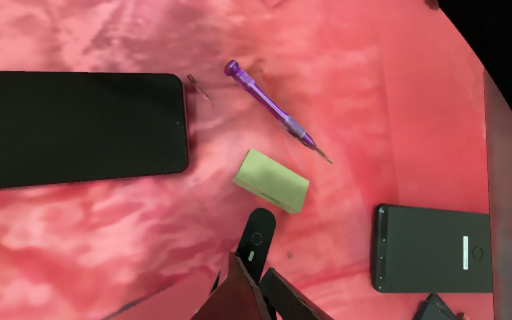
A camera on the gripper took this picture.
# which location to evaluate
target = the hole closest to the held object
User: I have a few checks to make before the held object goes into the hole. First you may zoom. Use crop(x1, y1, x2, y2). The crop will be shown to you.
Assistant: crop(210, 160, 330, 280)
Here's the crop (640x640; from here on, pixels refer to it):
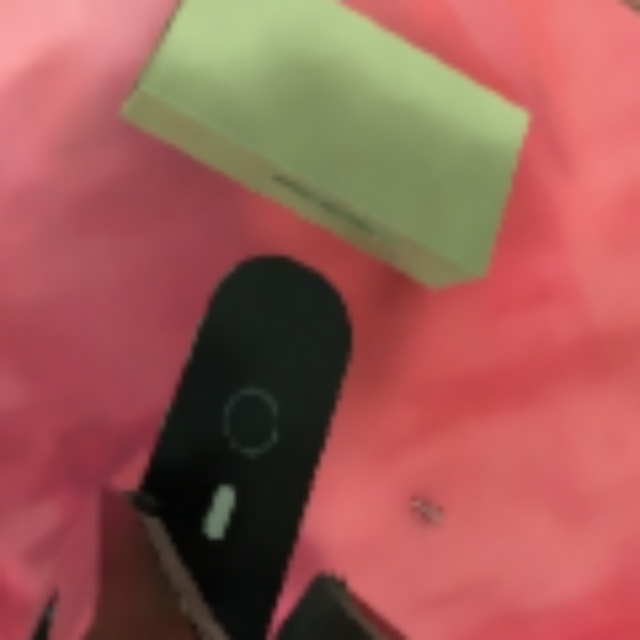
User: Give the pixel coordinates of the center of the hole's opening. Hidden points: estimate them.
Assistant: [336, 210]
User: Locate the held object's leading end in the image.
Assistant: [302, 263]
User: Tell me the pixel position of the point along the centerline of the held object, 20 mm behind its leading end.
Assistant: [241, 443]
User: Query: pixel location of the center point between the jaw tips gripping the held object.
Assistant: [199, 591]
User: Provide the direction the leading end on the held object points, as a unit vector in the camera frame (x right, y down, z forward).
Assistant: [0.34, -0.81, 0.48]
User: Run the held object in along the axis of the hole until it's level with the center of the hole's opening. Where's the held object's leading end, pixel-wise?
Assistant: [333, 180]
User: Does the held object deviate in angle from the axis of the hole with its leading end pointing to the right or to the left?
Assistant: left
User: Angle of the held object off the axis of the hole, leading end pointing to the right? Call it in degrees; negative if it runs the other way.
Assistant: -2
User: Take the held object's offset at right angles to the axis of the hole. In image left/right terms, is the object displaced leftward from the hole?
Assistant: Yes
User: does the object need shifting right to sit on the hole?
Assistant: yes
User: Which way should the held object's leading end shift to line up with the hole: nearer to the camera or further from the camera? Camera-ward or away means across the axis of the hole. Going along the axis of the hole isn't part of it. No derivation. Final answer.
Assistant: further
